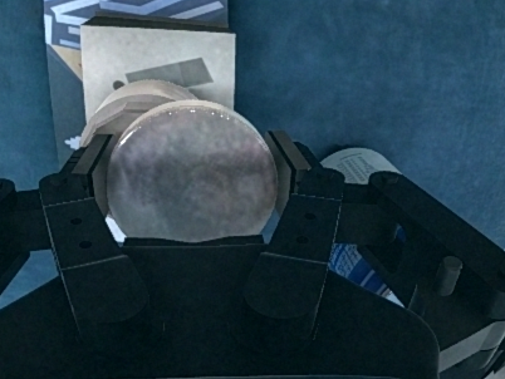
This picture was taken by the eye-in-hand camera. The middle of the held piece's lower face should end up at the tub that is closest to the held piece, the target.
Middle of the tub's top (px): (144, 174)
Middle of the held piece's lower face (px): (191, 178)
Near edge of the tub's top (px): (151, 108)
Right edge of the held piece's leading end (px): (270, 186)
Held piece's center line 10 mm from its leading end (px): (191, 189)
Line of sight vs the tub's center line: 27°
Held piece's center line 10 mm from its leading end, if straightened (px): (191, 191)
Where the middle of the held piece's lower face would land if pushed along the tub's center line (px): (191, 172)

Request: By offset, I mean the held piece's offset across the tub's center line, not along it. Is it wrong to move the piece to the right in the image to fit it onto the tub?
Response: Yes

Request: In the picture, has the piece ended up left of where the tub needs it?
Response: No

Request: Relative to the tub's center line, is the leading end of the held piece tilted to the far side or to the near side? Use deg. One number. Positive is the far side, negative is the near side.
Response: 5

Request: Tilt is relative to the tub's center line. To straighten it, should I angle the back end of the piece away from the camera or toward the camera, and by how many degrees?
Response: Away from the camera, 5 degrees

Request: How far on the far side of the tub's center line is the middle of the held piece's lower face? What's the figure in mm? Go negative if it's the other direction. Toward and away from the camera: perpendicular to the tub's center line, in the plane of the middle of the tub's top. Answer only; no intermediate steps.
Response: -3.0
